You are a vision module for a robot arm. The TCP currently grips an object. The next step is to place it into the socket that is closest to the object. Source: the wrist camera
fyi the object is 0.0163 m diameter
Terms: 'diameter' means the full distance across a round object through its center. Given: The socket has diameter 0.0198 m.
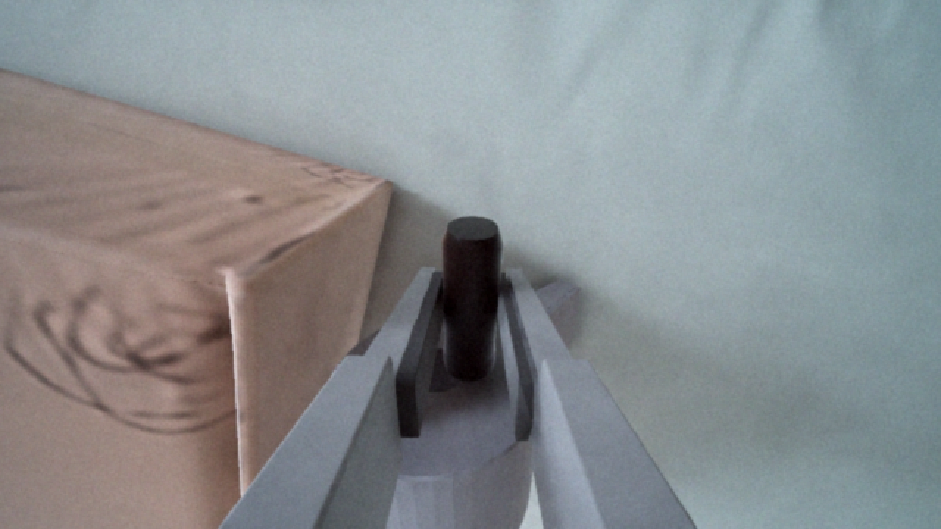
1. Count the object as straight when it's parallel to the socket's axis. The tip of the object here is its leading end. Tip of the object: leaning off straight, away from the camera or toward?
Away
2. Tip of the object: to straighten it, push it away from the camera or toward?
Toward
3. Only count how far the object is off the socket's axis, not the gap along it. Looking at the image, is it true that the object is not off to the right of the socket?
No
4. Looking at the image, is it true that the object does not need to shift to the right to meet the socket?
Yes
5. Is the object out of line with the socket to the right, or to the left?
right
